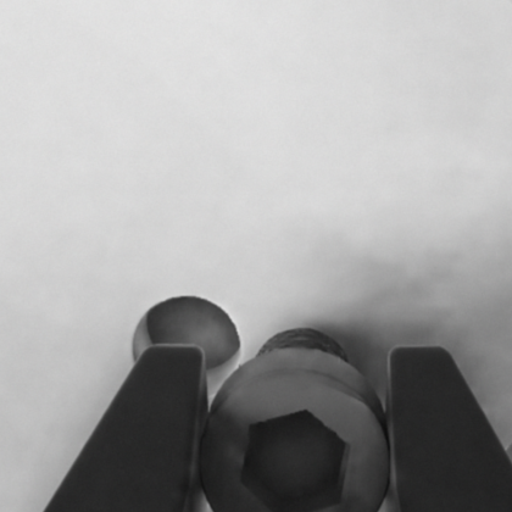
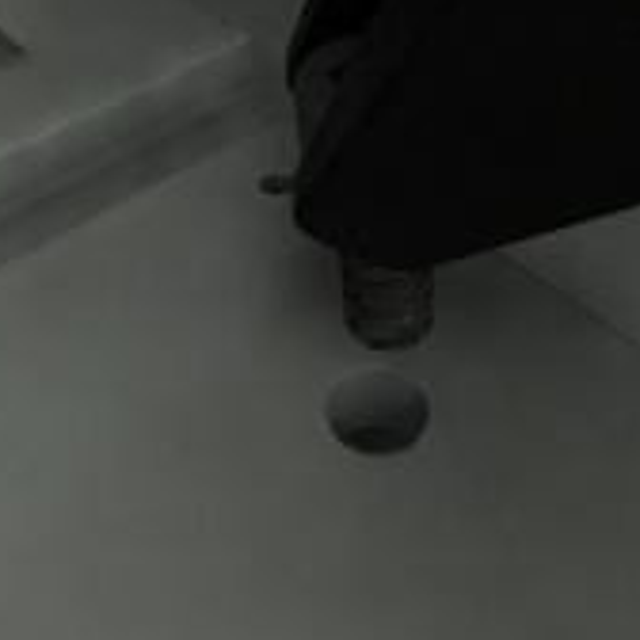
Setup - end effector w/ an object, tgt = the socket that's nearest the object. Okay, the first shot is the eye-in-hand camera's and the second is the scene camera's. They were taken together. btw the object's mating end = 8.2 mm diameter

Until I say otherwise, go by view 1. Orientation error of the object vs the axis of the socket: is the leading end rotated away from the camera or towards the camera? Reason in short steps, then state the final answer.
If it were straight, the object would be seen about 16° from end-on
It's seen about 12° from end-on
Its rear end leans 16 - 12 = 4° towards the camera, so its leading end points away from the camera
Final answer: Away
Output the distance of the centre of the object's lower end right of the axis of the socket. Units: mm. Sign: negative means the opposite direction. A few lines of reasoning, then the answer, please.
Leading end at (301, 376), socket at (187, 349)
Gap along the axis ≈ 0.5 mm
Pushed straight in, it lands at (301, 374)
Its miss has a component of 117.0 px right
Scale that way ≈ 12.04 px/mm
Offset = 117.0 / 12.04 = 9.7 mm
Final answer: 9.7
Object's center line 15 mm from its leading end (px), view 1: (298, 418)
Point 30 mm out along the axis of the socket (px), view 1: (144, 465)
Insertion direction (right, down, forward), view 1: [0.05, -0.16, 0.99]
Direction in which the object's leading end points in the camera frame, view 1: [0.04, -0.10, 0.99]
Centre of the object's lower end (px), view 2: (388, 320)
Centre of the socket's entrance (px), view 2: (376, 408)
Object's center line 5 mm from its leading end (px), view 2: (387, 284)
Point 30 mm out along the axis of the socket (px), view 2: (387, 138)
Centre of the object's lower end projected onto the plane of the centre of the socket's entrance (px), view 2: (388, 323)
